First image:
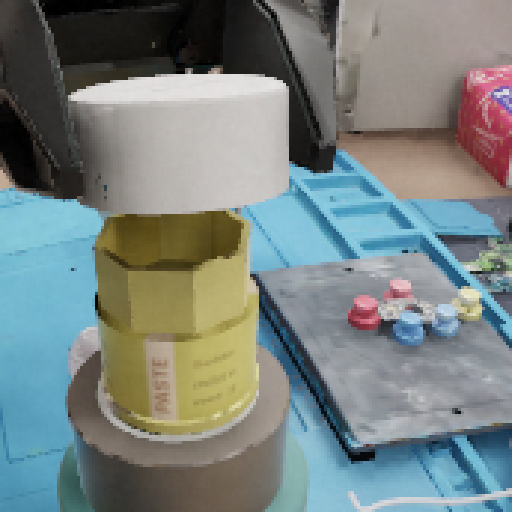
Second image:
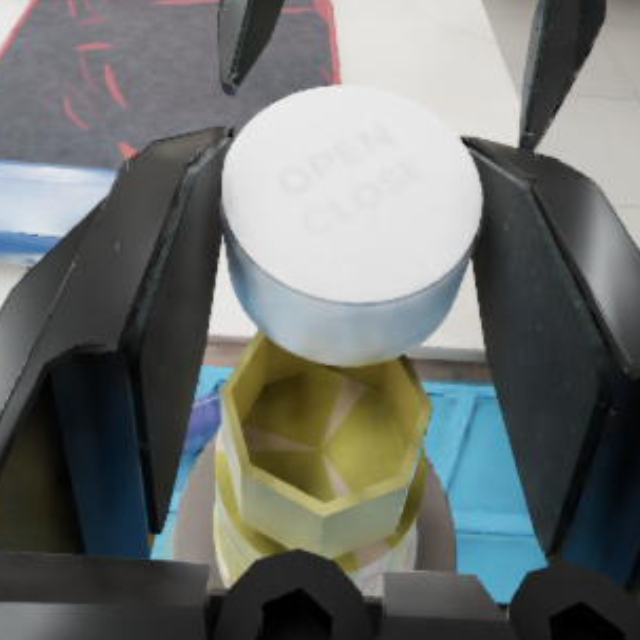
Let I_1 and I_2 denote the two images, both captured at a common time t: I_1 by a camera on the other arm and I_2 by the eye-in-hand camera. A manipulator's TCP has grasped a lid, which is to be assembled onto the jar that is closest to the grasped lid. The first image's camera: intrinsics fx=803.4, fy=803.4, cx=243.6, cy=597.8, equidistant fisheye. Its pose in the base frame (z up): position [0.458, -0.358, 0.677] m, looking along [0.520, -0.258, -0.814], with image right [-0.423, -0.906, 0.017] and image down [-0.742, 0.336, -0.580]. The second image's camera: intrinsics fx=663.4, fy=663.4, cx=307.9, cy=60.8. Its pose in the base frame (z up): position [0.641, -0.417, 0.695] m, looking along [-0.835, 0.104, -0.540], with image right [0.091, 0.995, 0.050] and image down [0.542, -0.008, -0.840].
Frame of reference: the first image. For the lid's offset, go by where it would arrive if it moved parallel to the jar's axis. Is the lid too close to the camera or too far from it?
Too close
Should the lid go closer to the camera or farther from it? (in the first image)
Farther
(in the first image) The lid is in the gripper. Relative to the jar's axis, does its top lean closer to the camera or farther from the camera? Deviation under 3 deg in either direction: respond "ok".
farther
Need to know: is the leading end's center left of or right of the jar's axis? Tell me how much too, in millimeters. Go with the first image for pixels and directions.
right, 2 mm
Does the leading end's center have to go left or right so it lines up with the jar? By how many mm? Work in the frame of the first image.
left, 2 mm
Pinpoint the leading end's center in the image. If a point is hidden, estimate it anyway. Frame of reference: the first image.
x=182, y=186
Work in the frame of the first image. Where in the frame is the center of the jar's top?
x=173, y=232
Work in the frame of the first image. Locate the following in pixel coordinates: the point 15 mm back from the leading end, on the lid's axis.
x=177, y=99
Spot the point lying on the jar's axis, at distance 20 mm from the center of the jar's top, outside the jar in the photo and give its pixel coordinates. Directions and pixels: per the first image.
x=170, y=136
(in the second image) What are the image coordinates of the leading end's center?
x=344, y=247
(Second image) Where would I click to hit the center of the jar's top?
x=326, y=397
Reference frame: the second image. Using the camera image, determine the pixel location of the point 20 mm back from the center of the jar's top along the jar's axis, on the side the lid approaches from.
x=336, y=308
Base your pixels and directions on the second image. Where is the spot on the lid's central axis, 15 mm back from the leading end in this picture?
x=350, y=187
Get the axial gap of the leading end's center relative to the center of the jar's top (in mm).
16 mm
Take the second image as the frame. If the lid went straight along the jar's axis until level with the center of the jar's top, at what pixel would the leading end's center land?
x=336, y=316
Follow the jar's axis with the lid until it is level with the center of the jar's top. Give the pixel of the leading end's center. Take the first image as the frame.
x=184, y=268
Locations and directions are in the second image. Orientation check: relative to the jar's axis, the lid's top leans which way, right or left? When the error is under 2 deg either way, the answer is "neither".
neither
